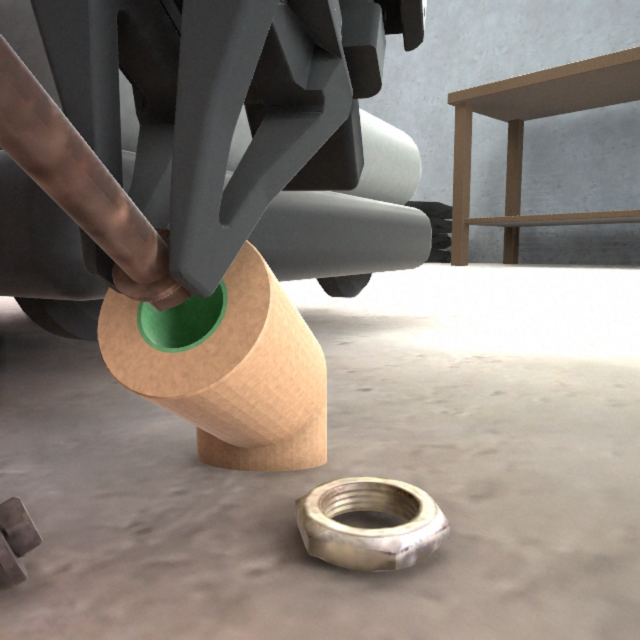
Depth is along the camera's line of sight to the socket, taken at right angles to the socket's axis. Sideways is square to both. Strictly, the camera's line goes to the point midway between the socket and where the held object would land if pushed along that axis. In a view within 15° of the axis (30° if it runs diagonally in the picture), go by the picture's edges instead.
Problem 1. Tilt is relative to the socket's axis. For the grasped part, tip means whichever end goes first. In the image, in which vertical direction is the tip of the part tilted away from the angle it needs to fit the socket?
Down
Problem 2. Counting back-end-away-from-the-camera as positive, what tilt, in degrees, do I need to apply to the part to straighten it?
3 degrees
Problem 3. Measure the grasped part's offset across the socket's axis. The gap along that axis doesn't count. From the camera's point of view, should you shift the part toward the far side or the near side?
The far side
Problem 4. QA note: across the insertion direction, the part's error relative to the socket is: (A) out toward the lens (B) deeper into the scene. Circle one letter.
A
